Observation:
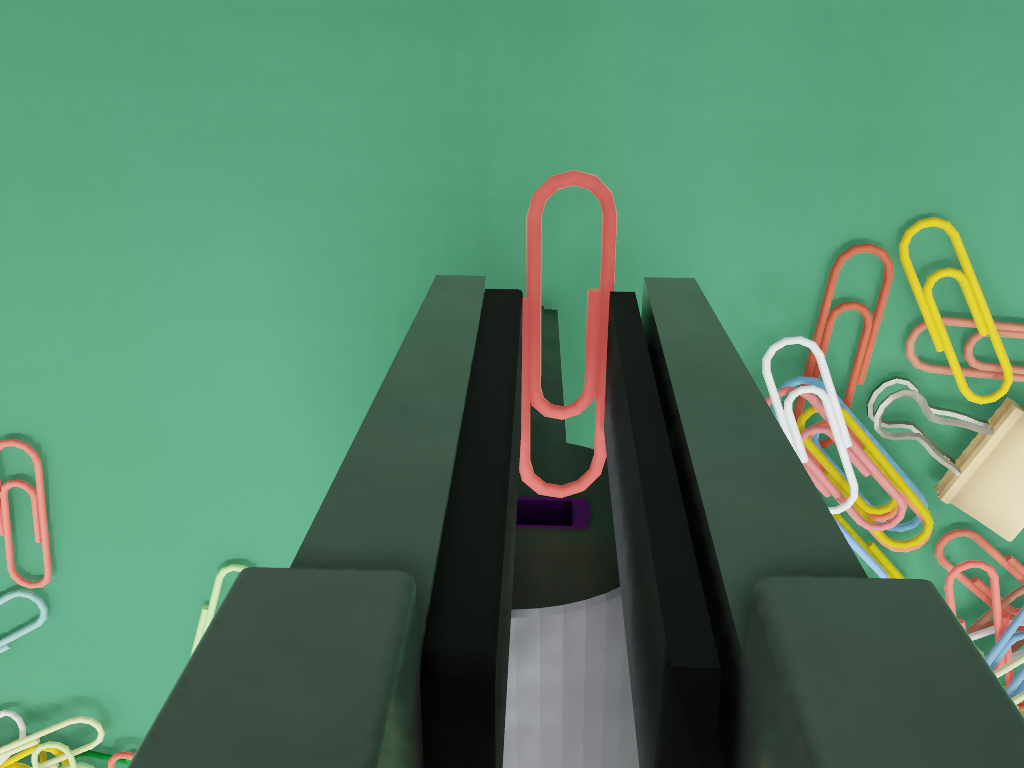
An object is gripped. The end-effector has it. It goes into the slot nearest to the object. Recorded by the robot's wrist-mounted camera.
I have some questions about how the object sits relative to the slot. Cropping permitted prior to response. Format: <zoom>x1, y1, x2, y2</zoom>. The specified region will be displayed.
<zoom>200, 140, 760, 700</zoom>
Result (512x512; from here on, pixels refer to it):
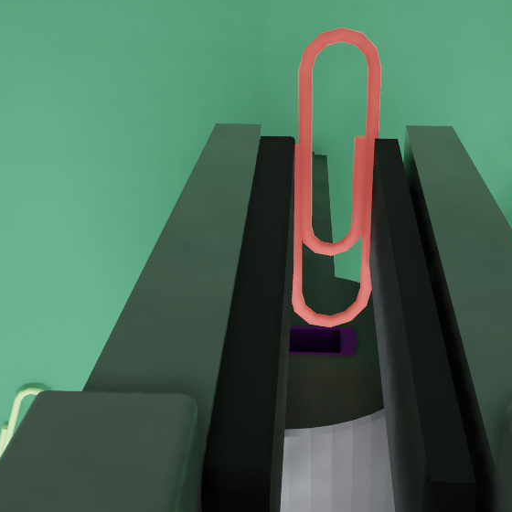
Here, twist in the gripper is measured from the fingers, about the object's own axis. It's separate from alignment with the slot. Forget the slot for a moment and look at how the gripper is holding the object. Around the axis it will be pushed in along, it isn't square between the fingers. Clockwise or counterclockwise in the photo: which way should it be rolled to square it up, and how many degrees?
clockwise, 14 degrees
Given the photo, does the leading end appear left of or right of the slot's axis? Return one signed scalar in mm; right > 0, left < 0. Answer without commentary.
4
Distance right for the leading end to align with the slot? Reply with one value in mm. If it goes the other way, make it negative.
-4
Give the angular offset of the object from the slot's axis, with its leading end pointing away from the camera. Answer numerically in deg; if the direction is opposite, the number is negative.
-6
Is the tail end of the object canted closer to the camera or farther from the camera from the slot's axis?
Farther
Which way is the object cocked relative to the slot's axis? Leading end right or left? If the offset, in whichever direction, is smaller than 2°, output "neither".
neither
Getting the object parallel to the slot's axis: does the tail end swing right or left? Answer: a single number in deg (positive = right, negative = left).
-1
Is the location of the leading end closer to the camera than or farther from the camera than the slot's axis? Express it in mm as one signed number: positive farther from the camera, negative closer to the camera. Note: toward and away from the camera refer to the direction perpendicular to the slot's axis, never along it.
-3
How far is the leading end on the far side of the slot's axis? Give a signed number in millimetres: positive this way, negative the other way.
-3
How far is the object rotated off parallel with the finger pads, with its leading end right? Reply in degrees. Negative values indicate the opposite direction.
0
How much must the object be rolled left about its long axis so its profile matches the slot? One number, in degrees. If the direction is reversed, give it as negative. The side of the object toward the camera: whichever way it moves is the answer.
15
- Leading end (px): [330, 327]
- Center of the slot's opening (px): [287, 339]
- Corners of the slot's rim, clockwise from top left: [232, 327], [344, 329], [344, 353], [227, 350]
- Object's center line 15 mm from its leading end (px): [333, 173]
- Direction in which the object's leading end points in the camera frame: [0.00, 0.95, 0.32]
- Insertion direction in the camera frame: [0.01, 0.91, 0.41]
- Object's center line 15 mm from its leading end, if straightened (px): [331, 178]
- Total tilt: 6°
